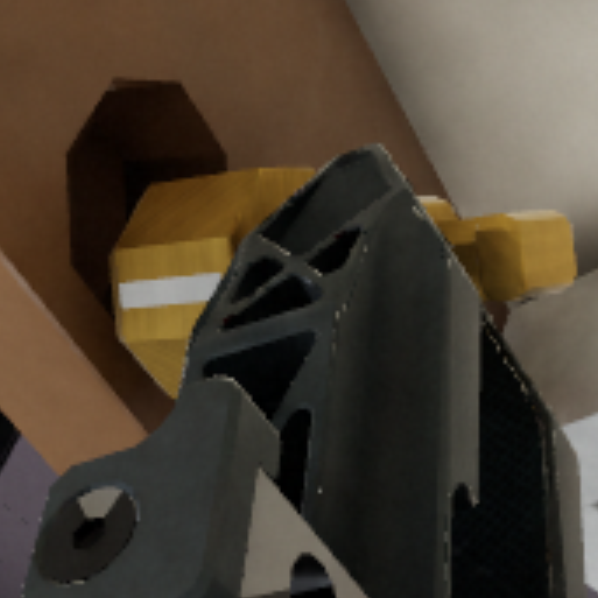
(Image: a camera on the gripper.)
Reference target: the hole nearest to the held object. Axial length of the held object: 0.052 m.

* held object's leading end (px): (170, 290)
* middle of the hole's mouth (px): (153, 205)
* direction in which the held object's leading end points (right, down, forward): [-0.81, 0.10, 0.58]
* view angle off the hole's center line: 50.9 degrees
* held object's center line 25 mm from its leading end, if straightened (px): (340, 288)
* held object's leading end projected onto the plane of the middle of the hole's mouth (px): (157, 290)
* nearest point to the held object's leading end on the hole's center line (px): (166, 205)
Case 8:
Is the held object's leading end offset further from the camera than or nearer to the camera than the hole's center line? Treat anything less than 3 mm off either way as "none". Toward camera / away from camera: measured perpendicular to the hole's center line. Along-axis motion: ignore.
none
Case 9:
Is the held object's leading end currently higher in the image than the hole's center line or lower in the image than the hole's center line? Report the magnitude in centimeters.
lower, 1.1 cm
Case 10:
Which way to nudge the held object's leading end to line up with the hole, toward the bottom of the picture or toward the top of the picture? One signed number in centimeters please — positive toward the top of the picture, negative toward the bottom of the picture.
1.1
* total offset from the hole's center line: 1.1 cm
